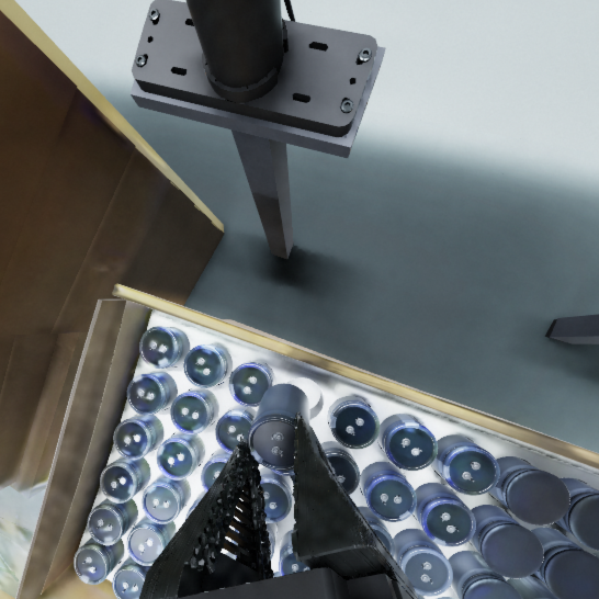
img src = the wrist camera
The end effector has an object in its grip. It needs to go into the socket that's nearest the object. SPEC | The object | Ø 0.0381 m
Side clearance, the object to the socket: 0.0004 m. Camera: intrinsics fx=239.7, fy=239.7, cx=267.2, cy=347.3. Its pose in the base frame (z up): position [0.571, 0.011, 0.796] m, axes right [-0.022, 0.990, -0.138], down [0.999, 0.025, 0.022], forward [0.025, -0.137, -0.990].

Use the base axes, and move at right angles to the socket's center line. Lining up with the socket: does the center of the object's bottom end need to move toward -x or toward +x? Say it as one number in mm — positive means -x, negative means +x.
-1.4
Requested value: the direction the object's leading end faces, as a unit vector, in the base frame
[-0.23, 0.03, -0.97]
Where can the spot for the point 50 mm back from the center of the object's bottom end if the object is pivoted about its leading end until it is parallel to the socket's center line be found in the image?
[279, 426]
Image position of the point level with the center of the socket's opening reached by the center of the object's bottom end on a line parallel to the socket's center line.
[287, 397]
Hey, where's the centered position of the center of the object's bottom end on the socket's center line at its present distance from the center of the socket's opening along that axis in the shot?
[301, 407]
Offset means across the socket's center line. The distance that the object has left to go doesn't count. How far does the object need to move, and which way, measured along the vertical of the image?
1.7 mm toward the bottom
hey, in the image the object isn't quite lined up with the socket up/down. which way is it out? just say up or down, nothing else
up
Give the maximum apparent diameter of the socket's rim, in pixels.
45 px
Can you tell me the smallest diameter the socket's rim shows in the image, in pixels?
43 px
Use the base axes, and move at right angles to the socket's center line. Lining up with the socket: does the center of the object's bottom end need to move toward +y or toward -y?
+y
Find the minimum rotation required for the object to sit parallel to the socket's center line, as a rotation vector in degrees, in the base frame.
[-2, -13, 0]
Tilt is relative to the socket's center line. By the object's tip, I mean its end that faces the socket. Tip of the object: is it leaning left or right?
Right.
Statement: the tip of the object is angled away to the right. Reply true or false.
true
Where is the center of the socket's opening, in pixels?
[301, 399]
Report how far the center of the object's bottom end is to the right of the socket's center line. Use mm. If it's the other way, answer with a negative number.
-13.0
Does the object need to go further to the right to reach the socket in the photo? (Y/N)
Y
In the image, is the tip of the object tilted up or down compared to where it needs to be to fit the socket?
up
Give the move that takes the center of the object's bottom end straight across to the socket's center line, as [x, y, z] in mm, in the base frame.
[1.4, 13.1, 0.0]
